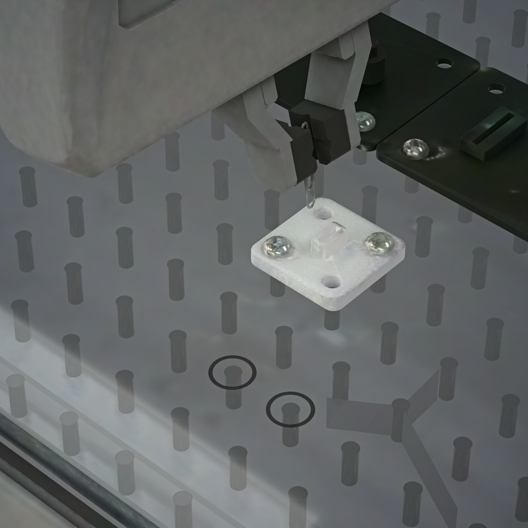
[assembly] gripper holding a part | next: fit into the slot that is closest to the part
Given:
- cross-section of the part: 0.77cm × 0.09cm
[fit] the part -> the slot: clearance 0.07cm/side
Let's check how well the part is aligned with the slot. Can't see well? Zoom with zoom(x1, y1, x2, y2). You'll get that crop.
zoom(260, 170, 360, 270)
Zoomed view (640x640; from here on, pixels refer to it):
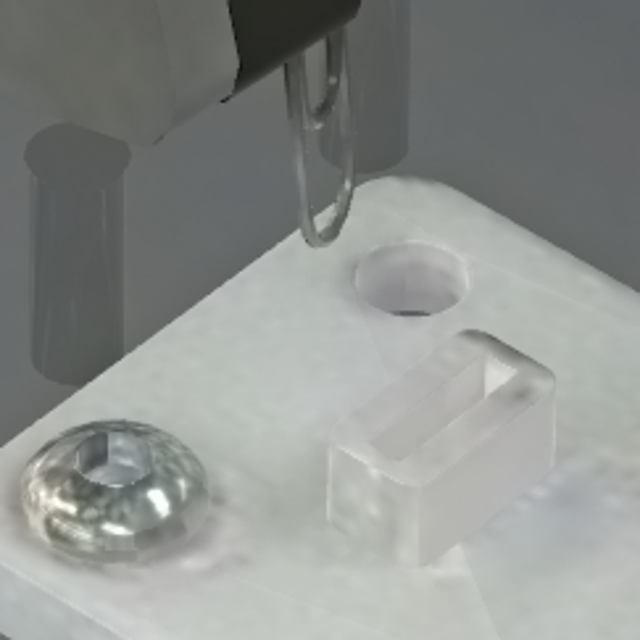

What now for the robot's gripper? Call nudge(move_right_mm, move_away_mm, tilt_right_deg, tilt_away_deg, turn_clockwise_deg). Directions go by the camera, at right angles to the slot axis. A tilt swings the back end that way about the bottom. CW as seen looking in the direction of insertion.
nudge(6.1, -6.7, 5, -5, 21)

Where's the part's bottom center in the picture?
(333, 237)

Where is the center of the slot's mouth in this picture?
(443, 405)

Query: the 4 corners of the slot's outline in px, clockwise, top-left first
(367, 441), (485, 351), (517, 370), (400, 460)

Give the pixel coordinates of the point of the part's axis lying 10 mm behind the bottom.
(318, 84)

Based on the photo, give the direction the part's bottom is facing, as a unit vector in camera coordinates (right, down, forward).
[0.09, 0.79, 0.60]

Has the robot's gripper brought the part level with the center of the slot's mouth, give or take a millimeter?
No

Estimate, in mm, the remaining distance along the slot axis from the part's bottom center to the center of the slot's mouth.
5.9 mm

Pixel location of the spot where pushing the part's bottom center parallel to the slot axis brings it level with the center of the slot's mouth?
(331, 320)

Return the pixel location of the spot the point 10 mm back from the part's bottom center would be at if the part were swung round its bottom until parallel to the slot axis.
(335, 94)

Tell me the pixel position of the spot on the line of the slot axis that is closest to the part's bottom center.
(445, 322)
